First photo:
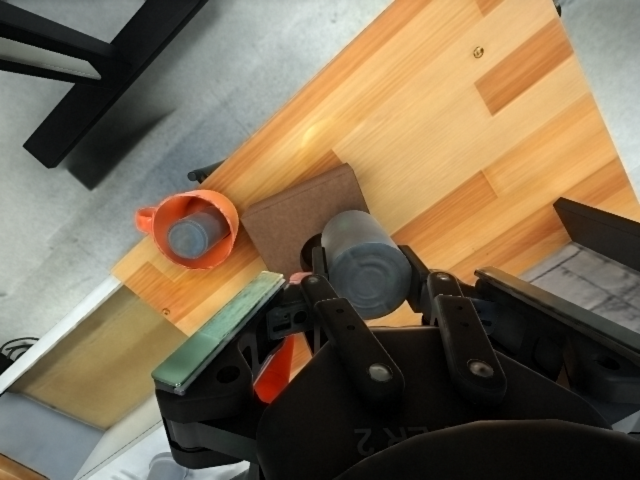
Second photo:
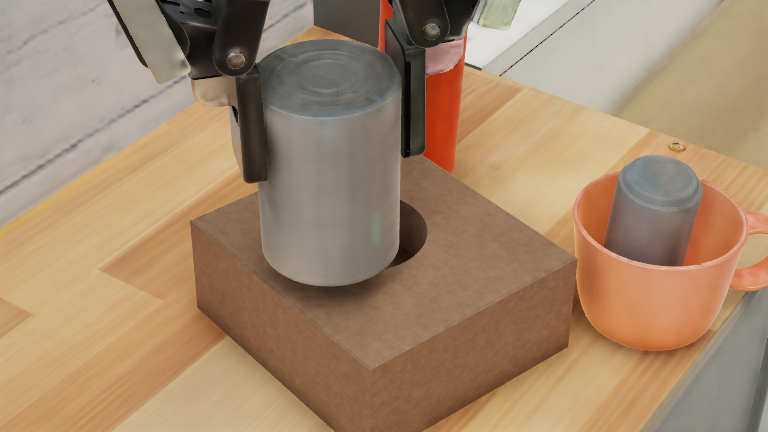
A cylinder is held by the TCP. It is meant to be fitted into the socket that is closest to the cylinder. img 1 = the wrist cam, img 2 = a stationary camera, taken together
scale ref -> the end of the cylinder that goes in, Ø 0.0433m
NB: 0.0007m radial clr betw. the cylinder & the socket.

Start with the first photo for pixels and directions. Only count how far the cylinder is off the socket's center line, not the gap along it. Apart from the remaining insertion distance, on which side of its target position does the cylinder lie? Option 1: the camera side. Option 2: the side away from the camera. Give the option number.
1
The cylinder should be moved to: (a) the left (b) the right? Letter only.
a
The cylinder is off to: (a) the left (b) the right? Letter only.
b
